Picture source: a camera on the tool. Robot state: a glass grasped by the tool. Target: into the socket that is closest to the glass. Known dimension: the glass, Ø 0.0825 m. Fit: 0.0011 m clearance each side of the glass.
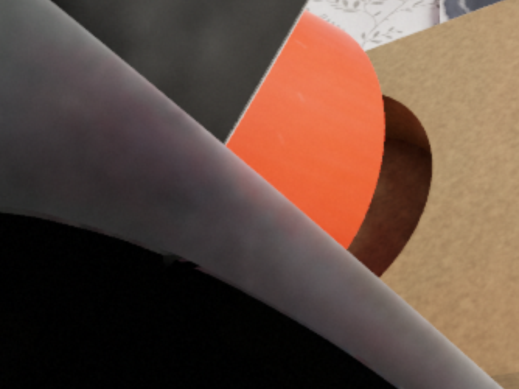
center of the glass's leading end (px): [261, 165]
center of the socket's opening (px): [289, 203]
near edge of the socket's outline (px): [361, 294]
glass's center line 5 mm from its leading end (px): [247, 160]
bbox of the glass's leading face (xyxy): [167, 20, 386, 321]
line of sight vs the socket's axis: 51°
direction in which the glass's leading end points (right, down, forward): [0.83, 0.31, 0.46]
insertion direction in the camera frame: [0.62, 0.65, 0.43]
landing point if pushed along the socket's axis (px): [290, 201]
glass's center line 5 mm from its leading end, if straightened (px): [251, 153]
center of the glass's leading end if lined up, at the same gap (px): [259, 167]
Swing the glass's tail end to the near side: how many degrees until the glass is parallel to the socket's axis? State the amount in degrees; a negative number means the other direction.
-7
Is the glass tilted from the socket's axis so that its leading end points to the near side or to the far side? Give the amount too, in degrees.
far side, 7°
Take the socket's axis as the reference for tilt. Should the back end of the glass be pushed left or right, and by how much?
Right, 22°
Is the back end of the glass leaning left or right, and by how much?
Left, 22°
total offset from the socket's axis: 1 mm
